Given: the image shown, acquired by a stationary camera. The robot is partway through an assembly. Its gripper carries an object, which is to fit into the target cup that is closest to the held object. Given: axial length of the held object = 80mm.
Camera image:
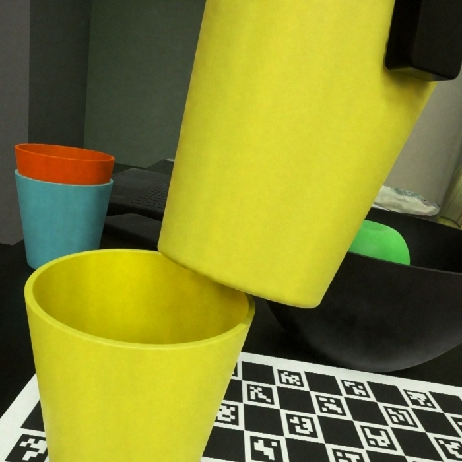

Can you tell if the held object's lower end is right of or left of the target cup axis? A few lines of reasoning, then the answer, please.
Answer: Leading end at (236,278), target cup at (146,286)
Gap along the axis ≈ 8.9 mm
Pushed straight in, it lands at (231,301)
Its miss has a component of 86.3 px right
Scale that way ≈ 2.84 px/mm
Offset = 86.3 / 2.84 = 30.4 mm
Answer: right

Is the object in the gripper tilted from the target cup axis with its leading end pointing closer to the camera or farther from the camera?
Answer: closer

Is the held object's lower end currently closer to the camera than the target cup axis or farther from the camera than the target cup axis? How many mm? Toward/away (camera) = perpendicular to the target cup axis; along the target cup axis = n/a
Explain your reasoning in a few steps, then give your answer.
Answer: Leading end at (236,278), target cup at (146,286)
Gap along the axis ≈ 8.9 mm
Pushed straight in, it lands at (231,301)
Its miss has a component of 2.2 px closer to the camera
Scale that way ≈ 1.19 px/mm
Offset = 2.2 / 1.19 = 1.8 mm
Answer: closer, 1.8 mm

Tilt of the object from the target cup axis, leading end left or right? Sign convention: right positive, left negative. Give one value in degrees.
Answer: -10
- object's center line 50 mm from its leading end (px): (285,138)
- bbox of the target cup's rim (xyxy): [33, 250, 247, 342]
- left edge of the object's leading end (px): (156,251)
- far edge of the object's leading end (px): (227,266)
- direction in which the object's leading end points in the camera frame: [-0.33, 0.94, 0.07]
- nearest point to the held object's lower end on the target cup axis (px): (149,263)
